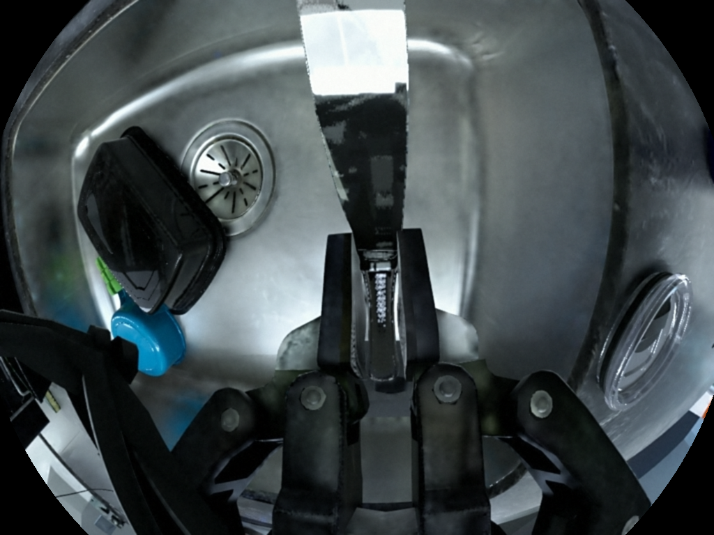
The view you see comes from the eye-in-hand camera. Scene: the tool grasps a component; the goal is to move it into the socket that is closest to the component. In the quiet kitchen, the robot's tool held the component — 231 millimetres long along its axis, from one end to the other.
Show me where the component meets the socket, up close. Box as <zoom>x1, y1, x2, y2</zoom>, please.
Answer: <zoom>340, 310, 440, 410</zoom>
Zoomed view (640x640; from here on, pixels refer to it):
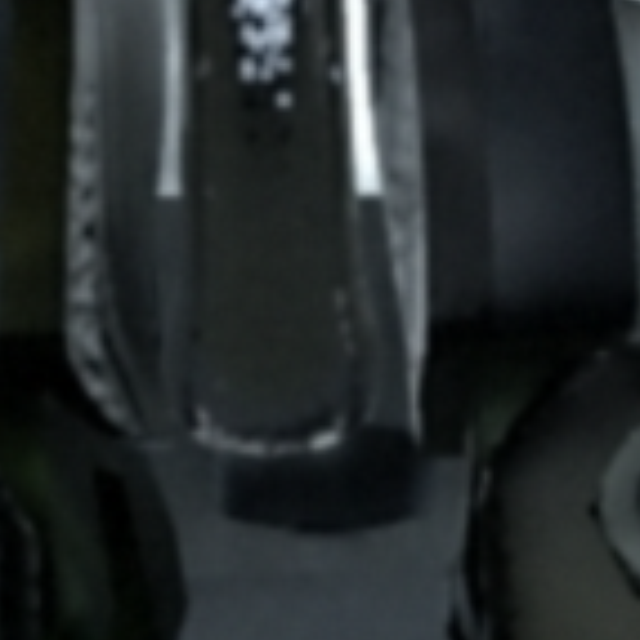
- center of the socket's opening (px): [328, 476]
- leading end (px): [273, 421]
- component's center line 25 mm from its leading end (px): [272, 337]
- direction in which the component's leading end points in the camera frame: [0.09, 0.67, 0.74]
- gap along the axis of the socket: 7.3 mm
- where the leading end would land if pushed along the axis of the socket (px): [272, 445]
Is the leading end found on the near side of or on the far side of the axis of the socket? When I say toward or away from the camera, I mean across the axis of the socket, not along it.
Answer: far side
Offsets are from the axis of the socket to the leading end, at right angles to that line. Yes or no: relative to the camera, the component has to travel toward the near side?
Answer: Yes
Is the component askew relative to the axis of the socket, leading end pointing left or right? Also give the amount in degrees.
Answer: right, 1.1 degrees
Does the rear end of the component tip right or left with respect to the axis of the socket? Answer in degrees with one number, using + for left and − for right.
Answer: 1.1
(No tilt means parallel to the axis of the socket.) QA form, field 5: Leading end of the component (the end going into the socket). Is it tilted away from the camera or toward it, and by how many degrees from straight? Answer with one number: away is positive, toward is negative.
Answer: 2.4°
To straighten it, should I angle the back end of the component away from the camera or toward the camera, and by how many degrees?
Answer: Away from the camera, 2.4 degrees
